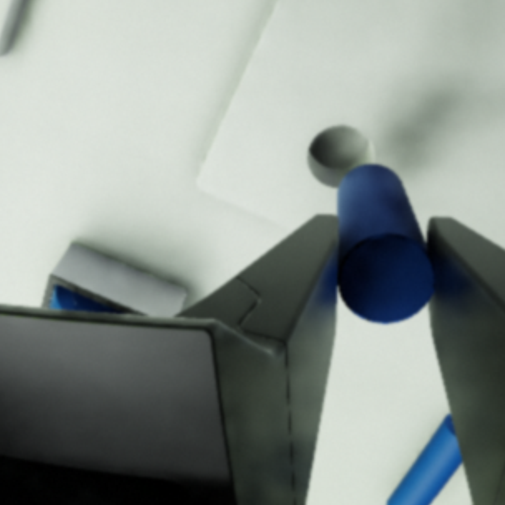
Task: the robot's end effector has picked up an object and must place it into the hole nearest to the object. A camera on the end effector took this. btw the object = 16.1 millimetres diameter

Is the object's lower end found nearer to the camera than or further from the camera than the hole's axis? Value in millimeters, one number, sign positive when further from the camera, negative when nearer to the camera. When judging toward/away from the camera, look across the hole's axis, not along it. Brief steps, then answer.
Leading end at [370, 196], hole at [341, 157]
Gap along the axis ≈ 13.7 mm
Pushed straight in, it lands at [365, 175]
Its miss has a component of 22.6 px further from the camera
Scale that way ≈ 3.66 px/mm
Offset = 22.6 / 3.66 = 6.2 mm
Final answer: +6.2
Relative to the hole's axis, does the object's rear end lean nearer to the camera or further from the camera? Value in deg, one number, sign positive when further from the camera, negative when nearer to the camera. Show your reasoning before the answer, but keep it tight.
If it were straight, the object would be seen about 24° from end-on
It's seen about 16° from end-on
Its rear end leans 24 - 16 = 8° nearer to the camera, so its leading end points further from the camera
Final answer: -8
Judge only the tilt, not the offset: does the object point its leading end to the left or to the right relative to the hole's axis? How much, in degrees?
Right, 1°
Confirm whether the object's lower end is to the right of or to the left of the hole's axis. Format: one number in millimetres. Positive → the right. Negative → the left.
+5.0
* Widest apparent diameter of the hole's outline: 67 px
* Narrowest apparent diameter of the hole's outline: 62 px
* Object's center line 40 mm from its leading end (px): [383, 260]
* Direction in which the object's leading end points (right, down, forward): [-0.05, -0.27, 0.96]
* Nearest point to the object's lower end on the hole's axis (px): [344, 177]
